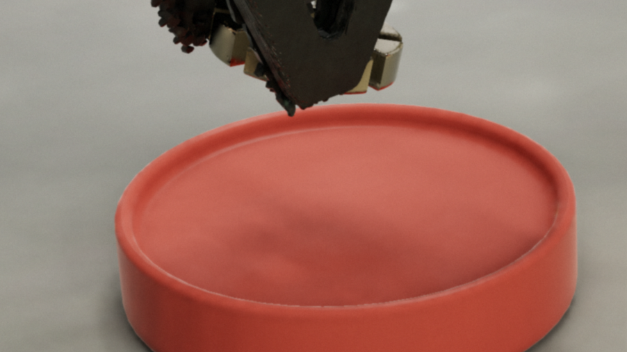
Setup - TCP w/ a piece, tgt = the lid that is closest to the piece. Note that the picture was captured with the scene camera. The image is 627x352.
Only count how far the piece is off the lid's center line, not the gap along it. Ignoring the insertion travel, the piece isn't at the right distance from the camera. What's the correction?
Move it farther from the camera.

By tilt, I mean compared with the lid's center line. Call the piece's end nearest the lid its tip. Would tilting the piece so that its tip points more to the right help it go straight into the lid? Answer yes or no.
yes

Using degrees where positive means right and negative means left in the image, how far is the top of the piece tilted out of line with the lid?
14°

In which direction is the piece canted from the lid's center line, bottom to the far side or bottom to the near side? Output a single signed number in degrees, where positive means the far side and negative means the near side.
-5

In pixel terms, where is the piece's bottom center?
(302, 60)

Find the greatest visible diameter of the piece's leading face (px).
191 px

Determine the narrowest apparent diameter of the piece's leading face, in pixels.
59 px

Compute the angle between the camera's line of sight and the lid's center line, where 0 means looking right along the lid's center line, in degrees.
63°

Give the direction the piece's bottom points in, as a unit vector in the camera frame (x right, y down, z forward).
[-0.16, 0.92, 0.35]

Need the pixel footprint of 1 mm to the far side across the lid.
2.3

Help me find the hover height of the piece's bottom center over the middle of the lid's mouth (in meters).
0.0314 m

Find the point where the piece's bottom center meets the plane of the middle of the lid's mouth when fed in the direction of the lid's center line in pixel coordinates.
(312, 204)
